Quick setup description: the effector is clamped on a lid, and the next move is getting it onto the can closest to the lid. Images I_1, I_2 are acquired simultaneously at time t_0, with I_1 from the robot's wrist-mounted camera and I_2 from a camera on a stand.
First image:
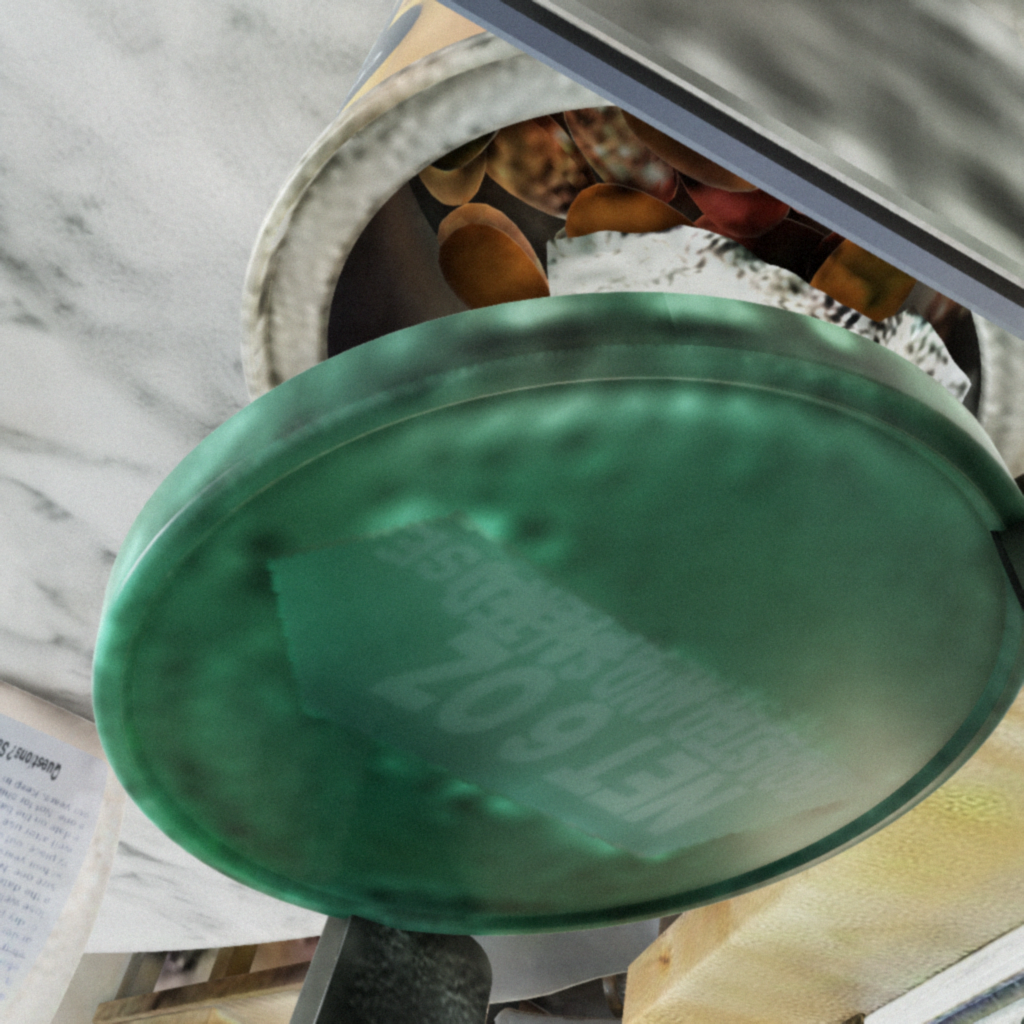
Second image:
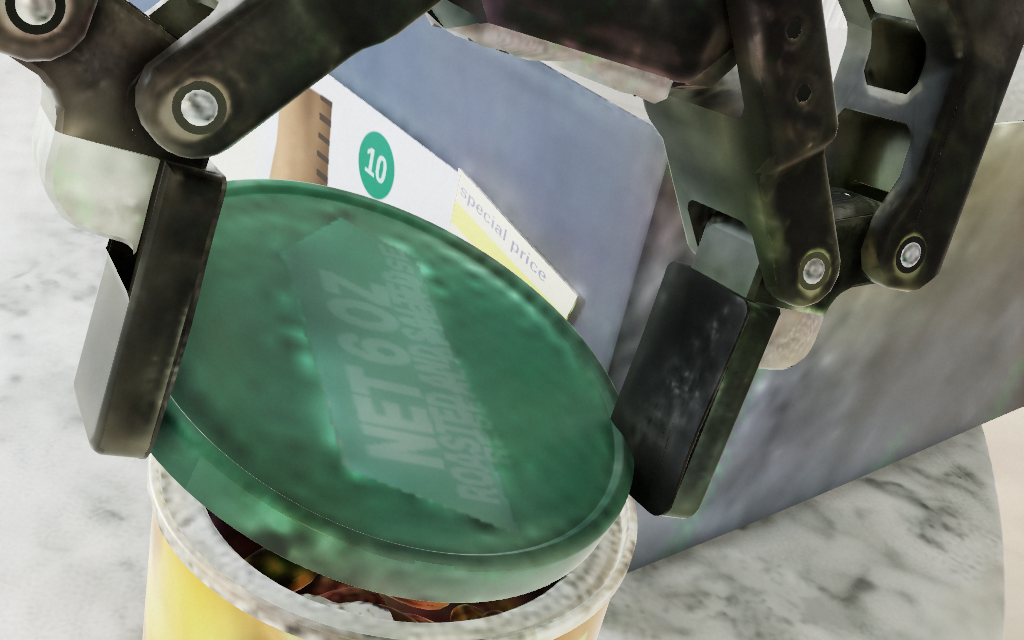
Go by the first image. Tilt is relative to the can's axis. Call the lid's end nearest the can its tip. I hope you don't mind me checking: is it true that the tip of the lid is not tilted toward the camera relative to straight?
Yes

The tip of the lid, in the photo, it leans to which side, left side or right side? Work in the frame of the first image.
left

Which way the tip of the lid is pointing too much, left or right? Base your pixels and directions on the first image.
It points too much to the left.

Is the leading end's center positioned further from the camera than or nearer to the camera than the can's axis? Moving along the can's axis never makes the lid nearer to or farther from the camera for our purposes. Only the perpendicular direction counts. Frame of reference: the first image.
Further
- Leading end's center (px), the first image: (570, 665)
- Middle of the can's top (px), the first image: (633, 428)
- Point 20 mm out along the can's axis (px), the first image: (611, 573)
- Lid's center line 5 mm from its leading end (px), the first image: (577, 707)
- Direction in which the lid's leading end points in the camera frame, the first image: [-0.10, -0.71, 0.70]
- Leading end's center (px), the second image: (376, 380)
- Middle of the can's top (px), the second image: (401, 469)
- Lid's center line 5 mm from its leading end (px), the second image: (389, 358)
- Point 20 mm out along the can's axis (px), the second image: (420, 375)
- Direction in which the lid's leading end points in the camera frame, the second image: [-0.45, 0.74, 0.50]
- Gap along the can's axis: 0.023 m
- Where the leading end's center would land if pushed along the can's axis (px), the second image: (355, 493)
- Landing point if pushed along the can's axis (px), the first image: (599, 497)
